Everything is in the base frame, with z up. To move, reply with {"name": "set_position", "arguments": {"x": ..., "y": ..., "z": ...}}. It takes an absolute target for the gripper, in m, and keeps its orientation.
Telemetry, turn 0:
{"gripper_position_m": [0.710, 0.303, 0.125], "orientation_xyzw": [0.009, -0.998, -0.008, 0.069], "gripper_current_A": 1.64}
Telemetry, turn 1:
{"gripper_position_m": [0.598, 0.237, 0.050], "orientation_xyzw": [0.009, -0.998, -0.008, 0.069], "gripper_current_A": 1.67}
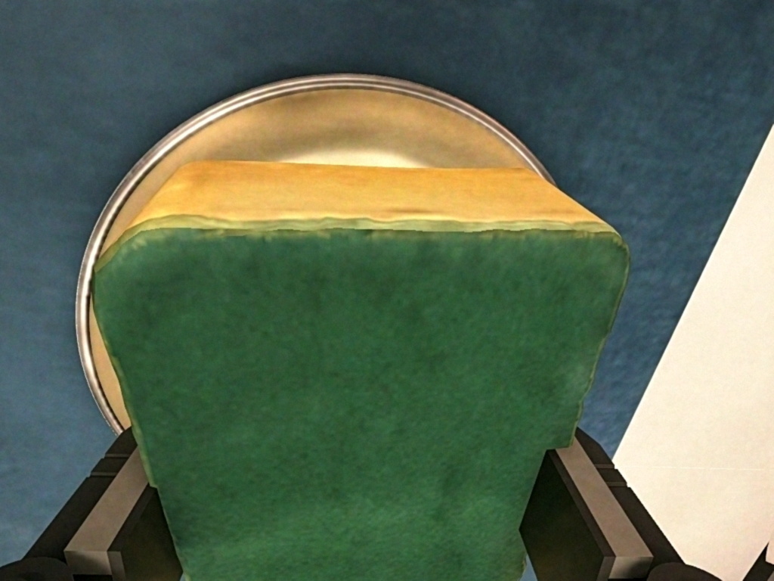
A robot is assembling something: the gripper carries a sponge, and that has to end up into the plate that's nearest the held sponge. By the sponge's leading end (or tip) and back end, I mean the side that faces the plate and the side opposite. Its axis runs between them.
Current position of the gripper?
[0.598, 0.237, 0.050]

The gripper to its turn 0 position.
{"name": "set_position", "arguments": {"x": 0.710, "y": 0.303, "z": 0.125}}
